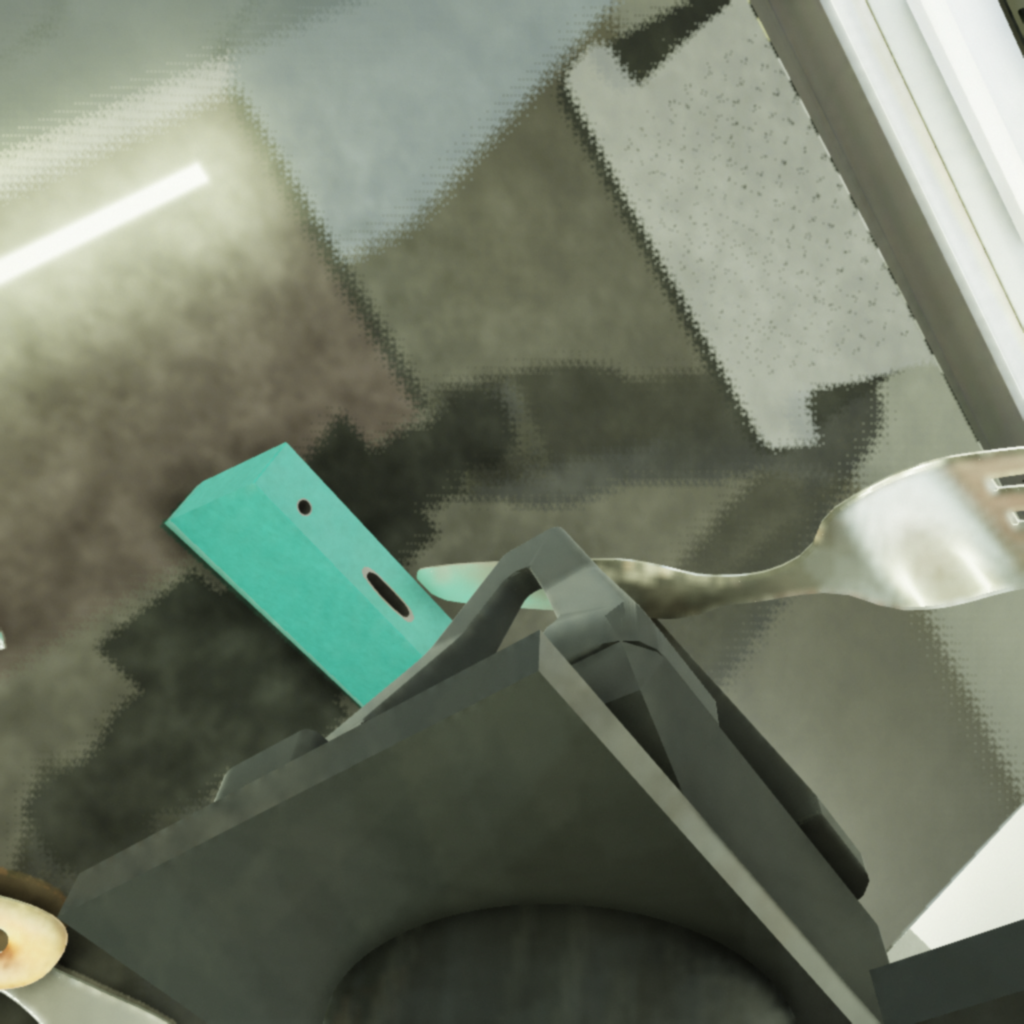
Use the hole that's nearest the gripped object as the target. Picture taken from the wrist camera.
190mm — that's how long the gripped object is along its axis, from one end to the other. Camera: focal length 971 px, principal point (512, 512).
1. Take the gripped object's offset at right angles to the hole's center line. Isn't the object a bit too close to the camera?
No

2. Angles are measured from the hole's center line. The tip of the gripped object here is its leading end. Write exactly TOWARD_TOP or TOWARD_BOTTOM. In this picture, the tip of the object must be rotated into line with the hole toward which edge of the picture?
TOWARD_BOTTOM

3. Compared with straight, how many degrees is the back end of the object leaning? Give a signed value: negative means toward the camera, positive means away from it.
-14°

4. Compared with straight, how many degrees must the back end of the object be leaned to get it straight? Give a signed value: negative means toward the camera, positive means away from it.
+14°

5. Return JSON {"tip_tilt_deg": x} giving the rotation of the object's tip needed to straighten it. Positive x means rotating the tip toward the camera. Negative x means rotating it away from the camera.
{"tip_tilt_deg": 14}
